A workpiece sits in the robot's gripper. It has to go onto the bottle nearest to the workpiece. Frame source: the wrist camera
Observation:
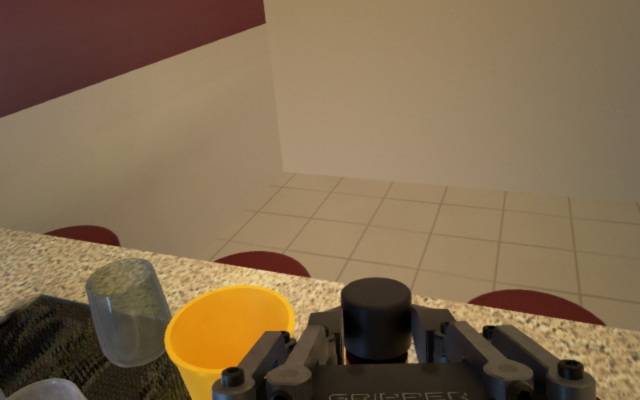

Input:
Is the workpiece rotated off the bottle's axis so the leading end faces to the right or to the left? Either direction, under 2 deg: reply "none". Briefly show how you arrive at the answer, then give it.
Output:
Leading end at (376, 339)
20 mm back along its center line: (375, 299)
If it were straight, that would be at (376, 304)
The difference has a component of 0.0 px to the left
At about 2.31 px/mm, that's 0.0 / 2.31 = 0.0 mm
Its top leans asin(0.0 / 20) = 0° that way
So: none
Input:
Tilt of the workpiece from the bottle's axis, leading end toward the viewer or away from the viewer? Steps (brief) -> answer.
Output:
If it were straight, the workpiece would be seen about 47° from end-on
It's seen about 58° from end-on
Its top leans 58 - 47 = 11° away from the viewer, so its leading end points toward the viewer
So: toward
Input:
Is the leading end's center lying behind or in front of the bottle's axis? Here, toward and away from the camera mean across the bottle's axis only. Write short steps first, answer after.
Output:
Leading end at (376, 339), bottle at (376, 350)
Gap along the axis ≈ 4.2 mm
Pushed straight on, it lands at (377, 346)
Its miss has a component of 3.2 px away from the viewer
Scale that way ≈ 1.6 px/mm
Offset = 3.2 / 1.6 = 2.0 mm
So: behind
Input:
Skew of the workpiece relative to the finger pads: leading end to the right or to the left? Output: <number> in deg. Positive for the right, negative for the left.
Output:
0
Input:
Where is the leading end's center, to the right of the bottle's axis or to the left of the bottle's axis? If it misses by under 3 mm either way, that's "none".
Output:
none
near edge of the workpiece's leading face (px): (377, 359)
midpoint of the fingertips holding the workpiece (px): (375, 308)
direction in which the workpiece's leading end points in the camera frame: [0.05, 0.96, 0.27]
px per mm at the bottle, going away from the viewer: 1.6
